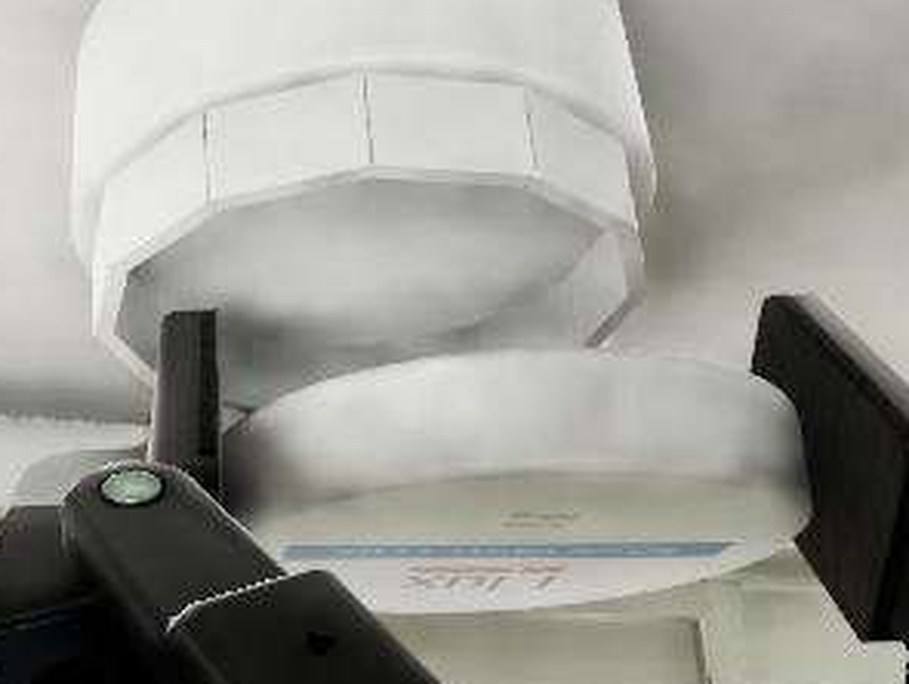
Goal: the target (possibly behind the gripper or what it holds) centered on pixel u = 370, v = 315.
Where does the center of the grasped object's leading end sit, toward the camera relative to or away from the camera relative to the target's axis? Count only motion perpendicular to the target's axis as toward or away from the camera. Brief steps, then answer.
Leading end at (495, 447), target at (370, 315)
Gap along the axis ≈ 9.6 mm
Pushed straight on, it lands at (485, 369)
Its miss has a component of 66.1 px away from the camera
Scale that way ≈ 3.82 px/mm
Offset = 66.1 / 3.82 = 17.3 mm
=> Away

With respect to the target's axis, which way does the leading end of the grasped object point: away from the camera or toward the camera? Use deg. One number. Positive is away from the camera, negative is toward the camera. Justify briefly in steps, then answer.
If it were straight, the grasped object would be seen about 70° from end-on
It's seen about 73° from end-on
Its rear end leans 73 - 70 = 3° away from the camera, so its leading end points toward the camera
=> -3

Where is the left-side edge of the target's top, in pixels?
(102, 346)

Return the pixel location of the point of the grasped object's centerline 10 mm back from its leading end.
(503, 534)

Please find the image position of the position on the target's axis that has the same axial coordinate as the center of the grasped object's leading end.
(378, 400)
